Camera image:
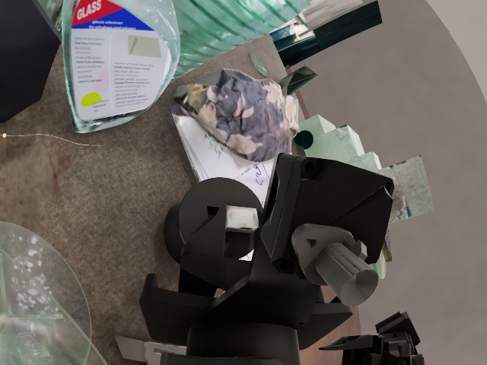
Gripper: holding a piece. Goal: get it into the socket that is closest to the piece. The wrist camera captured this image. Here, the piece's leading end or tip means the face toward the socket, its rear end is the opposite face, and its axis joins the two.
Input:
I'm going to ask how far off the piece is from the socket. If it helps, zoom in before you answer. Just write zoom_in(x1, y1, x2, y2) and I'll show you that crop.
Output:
zoom_in(190, 160, 300, 270)
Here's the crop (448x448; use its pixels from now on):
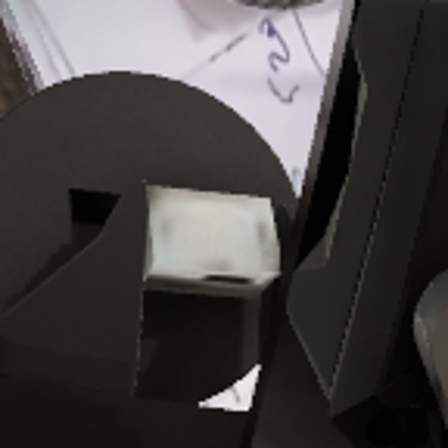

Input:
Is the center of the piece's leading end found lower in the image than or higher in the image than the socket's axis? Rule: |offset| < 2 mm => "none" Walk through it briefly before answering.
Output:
Leading end at (197, 258), socket at (133, 233)
Gap along the axis ≈ 7.3 mm
Pushed straight in, it lands at (190, 266)
Its miss has a component of 29.2 px down in the image
Scale that way ≈ 4.51 px/mm
Offset = 29.2 / 4.51 = 6.5 mm
Answer: lower

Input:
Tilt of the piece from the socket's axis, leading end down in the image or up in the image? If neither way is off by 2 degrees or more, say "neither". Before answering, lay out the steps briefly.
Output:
Leading end at (197, 258)
10 mm back along its center line: (207, 242)
If it were straight, that would be at (207, 246)
The difference has a component of 3.8 px up in the image
At about 4.88 px/mm, that's 3.8 / 4.88 = 0.8 mm
Its rear end leans asin(0.8 / 10) = 5° that way, so its leading end points down in the image
Answer: down

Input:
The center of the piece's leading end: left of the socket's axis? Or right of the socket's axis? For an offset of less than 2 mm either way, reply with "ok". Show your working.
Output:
Leading end at (197, 258), socket at (133, 233)
Gap along the axis ≈ 7.3 mm
Pushed straight in, it lands at (190, 266)
Its miss has a component of 57.5 px right
Scale that way ≈ 4.66 px/mm
Offset = 57.5 / 4.66 = 12.3 mm
Answer: right

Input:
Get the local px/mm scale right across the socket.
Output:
4.7

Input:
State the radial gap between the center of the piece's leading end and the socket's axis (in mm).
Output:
13.9 mm
